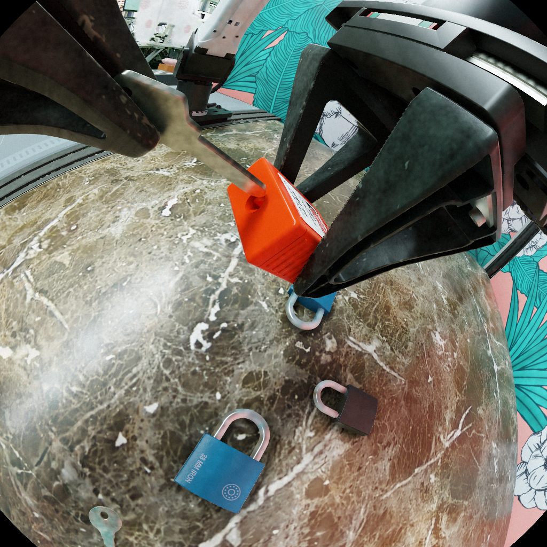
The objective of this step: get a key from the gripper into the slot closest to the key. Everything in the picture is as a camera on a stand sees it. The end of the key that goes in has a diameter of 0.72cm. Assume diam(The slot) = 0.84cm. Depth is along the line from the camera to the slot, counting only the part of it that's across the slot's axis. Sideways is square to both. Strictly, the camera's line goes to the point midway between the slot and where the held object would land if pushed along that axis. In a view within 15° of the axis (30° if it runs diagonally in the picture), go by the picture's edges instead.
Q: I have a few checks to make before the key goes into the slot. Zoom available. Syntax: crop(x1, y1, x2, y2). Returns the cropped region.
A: crop(190, 110, 320, 240)
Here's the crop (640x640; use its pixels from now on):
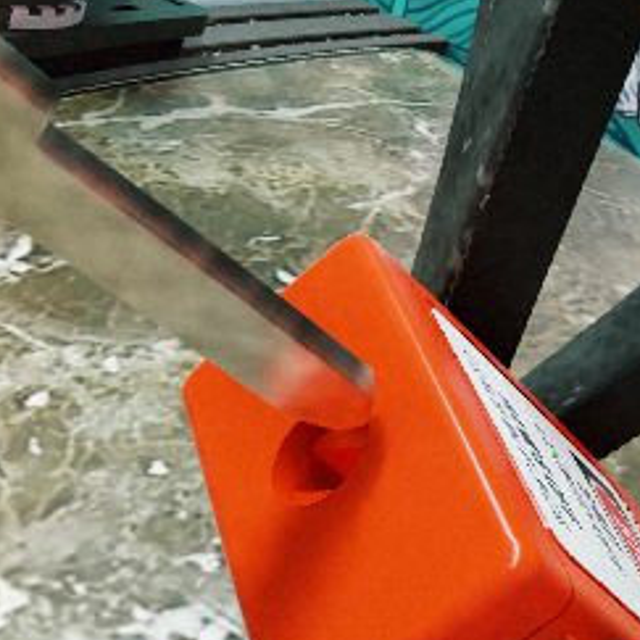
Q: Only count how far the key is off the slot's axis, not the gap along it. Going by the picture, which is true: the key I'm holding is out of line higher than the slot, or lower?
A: higher
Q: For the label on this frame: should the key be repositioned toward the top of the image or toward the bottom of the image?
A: Bottom
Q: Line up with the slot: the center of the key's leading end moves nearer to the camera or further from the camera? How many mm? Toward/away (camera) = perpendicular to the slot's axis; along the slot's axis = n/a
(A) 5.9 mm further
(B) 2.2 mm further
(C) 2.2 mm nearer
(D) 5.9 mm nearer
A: B
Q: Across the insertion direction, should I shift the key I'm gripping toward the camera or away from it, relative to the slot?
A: I should shift it away from the camera.
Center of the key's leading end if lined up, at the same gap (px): [309, 445]
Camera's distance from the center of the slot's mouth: 8.4 cm
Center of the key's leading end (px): [358, 415]
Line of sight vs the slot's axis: 53 deg
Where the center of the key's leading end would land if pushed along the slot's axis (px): [366, 423]
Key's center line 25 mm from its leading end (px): [59, 194]
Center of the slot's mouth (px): [318, 452]
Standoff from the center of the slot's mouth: 1.0 mm
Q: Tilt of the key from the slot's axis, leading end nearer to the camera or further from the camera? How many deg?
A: Nearer, 4 deg
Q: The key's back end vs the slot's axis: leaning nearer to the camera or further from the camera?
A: Further
